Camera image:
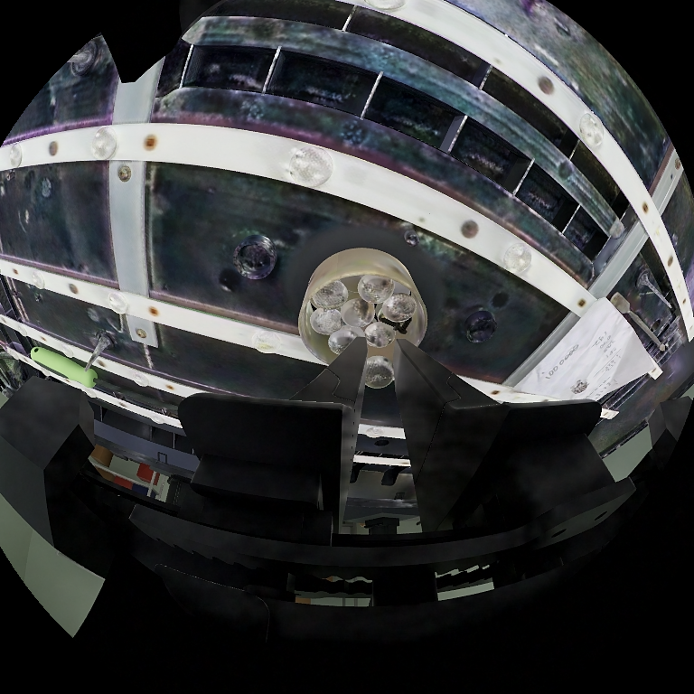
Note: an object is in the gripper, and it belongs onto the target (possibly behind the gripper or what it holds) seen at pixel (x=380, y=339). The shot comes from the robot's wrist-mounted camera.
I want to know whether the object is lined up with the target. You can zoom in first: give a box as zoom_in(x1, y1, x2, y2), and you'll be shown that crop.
zoom_in(330, 300, 430, 400)
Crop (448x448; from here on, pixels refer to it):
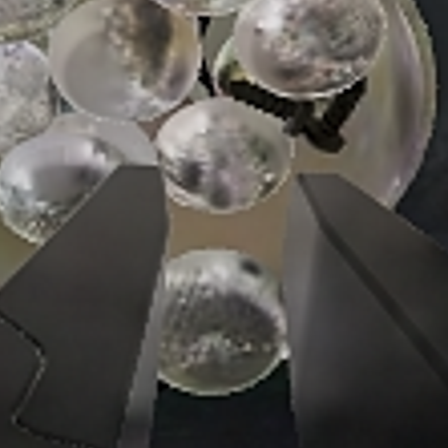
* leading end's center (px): x=212, y=318
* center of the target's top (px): x=225, y=177
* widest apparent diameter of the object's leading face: 162 px
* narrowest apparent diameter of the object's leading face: 139 px
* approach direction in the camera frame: [0.00, -0.71, 0.71]
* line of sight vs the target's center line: 44°
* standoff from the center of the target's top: 19.1 mm
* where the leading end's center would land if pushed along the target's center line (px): x=198, y=182

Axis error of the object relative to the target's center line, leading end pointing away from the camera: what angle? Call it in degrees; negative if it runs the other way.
20

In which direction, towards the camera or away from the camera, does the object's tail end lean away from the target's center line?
towards
